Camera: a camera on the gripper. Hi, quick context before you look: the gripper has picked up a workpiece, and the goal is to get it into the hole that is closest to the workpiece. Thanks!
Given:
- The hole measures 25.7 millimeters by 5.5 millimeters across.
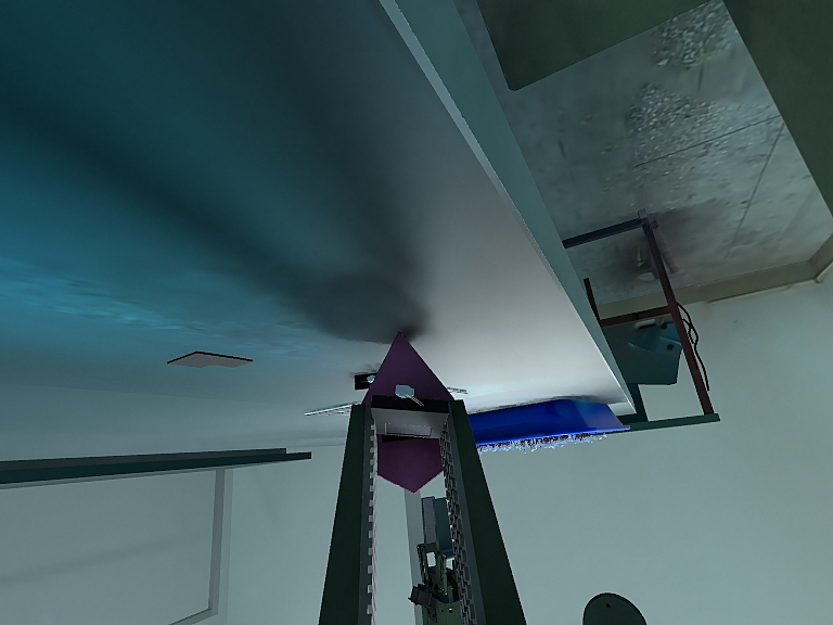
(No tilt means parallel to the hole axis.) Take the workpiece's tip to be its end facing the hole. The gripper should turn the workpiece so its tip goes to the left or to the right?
So the tip goes to the right.
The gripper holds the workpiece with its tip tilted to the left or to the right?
The tip is tilted to the left.
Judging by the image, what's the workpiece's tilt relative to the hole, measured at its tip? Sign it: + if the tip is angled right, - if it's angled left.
-5.7°
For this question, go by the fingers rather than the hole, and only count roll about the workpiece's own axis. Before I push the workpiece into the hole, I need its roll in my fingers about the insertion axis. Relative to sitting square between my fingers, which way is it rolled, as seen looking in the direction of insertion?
Clockwise
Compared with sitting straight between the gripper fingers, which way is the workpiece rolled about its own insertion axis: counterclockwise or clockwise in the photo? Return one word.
clockwise
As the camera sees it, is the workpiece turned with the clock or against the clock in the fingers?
with
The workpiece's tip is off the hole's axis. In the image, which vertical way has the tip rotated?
Down
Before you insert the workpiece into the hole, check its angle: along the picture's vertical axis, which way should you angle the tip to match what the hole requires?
Up
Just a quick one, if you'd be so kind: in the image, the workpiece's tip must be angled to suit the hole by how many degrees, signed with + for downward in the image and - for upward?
-12.4°
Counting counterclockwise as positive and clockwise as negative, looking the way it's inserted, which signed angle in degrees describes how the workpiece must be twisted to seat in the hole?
9.5°
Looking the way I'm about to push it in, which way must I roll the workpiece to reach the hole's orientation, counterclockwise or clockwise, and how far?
Counterclockwise, 9.5°.
